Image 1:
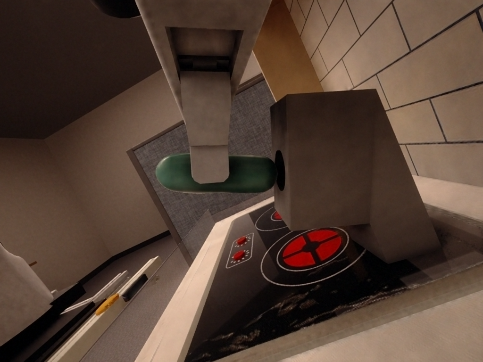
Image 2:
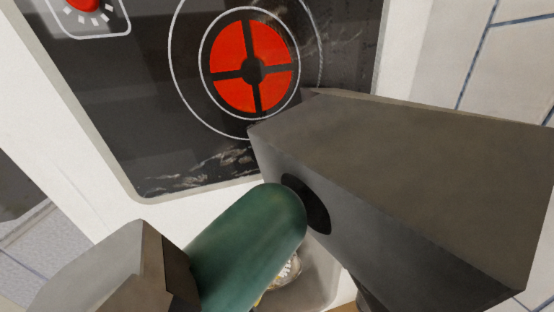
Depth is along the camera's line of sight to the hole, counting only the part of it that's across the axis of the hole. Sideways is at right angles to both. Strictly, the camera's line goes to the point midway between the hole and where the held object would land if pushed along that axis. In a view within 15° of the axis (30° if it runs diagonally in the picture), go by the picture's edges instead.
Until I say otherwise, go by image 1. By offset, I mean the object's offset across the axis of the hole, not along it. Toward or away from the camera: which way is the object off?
Away from the camera

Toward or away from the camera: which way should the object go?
Toward the camera

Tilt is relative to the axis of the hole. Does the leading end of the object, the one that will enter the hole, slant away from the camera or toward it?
away

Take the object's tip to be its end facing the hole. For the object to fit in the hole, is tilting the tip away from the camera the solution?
No

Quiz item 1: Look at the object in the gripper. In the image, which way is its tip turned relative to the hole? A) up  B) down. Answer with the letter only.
B

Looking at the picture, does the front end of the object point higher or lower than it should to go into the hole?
lower

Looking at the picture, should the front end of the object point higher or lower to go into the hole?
higher

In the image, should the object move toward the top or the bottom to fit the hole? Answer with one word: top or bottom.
top

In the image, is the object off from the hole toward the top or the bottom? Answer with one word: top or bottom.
bottom

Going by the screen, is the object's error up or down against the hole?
The error is down on the screen.
